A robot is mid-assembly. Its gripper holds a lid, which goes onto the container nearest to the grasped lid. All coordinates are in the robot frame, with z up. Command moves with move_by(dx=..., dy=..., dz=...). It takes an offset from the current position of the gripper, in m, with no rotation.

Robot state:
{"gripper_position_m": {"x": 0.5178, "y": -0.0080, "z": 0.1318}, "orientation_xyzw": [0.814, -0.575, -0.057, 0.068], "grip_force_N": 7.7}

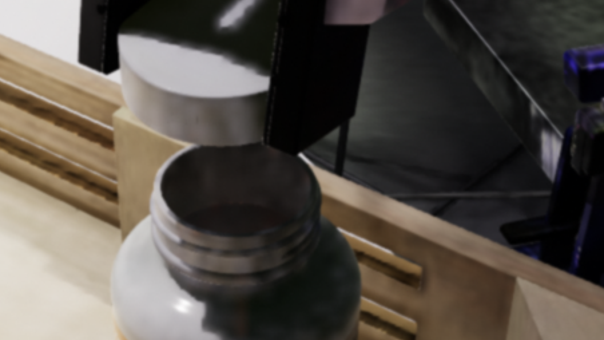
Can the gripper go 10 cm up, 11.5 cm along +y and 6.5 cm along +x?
move_by(dx=0.0650, dy=0.1150, dz=0.1000)
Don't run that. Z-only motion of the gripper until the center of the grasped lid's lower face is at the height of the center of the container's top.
move_by(dx=0.0000, dy=0.0000, dz=-0.0343)
